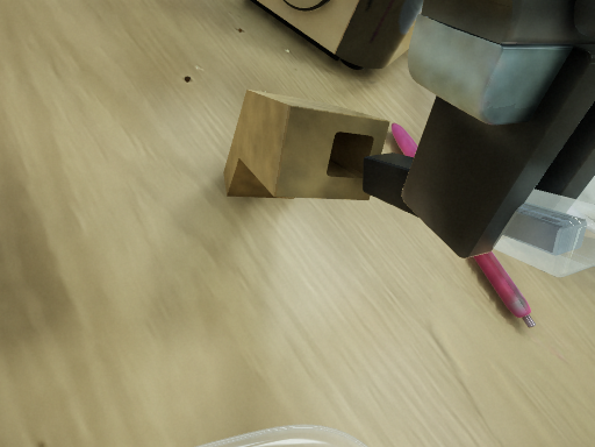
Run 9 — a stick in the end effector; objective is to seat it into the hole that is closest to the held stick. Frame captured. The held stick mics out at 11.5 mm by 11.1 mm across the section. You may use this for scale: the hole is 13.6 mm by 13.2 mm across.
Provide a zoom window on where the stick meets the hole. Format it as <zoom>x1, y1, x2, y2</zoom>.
<zoom>290, 80, 450, 240</zoom>
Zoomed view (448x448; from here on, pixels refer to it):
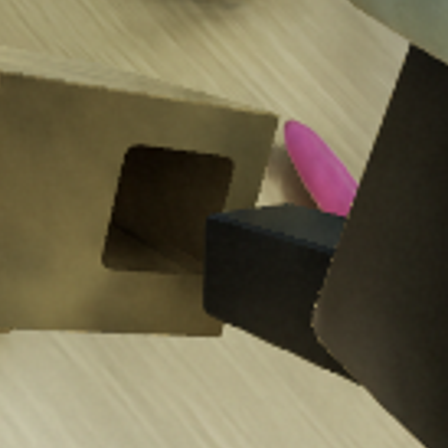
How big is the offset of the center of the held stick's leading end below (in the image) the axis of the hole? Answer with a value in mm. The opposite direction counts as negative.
0.5
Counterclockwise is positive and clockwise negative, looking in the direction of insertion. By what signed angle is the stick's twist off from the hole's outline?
+12°
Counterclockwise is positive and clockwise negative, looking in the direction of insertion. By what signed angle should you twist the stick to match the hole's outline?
-12°
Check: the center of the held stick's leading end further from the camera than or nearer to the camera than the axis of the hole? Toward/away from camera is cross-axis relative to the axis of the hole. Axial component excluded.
further
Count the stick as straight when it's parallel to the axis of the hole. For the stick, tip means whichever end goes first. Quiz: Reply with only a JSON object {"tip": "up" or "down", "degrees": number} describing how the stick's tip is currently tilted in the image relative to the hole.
{"tip": "down", "degrees": 5}
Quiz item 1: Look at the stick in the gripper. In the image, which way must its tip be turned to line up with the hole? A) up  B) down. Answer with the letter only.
A
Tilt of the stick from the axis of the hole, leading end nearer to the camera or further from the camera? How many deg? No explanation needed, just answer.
further, 2°
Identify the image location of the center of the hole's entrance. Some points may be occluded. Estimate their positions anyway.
[168, 213]
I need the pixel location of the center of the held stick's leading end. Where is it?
[244, 257]
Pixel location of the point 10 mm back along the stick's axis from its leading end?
[302, 277]
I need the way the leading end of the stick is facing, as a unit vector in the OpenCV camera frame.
[-0.37, -0.33, 0.87]
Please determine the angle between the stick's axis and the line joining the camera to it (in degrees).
37°
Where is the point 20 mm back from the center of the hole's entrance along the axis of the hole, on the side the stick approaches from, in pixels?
[281, 270]
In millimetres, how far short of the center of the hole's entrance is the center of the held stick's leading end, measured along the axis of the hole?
2.5 mm
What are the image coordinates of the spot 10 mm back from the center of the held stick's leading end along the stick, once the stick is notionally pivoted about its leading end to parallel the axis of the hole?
[300, 286]
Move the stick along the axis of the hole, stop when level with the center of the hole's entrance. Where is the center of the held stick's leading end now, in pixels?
[231, 250]
